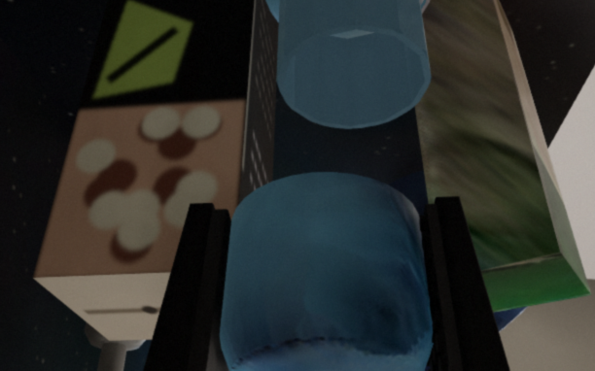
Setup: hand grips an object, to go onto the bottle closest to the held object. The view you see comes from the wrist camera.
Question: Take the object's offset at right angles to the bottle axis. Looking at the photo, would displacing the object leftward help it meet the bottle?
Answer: No
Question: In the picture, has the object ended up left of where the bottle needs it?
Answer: Yes
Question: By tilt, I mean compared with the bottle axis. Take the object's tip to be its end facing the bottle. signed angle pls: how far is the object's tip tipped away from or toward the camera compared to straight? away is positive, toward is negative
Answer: +7°
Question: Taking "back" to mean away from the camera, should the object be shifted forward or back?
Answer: forward
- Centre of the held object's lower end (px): (325, 232)
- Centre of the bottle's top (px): (354, 83)
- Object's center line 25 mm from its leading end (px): (326, 348)
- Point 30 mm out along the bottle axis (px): (360, 204)
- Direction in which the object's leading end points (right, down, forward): [0.01, -0.77, 0.64]
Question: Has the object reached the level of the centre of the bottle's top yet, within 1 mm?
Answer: No
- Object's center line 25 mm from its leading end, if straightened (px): (327, 354)
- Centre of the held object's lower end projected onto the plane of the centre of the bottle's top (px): (323, 121)
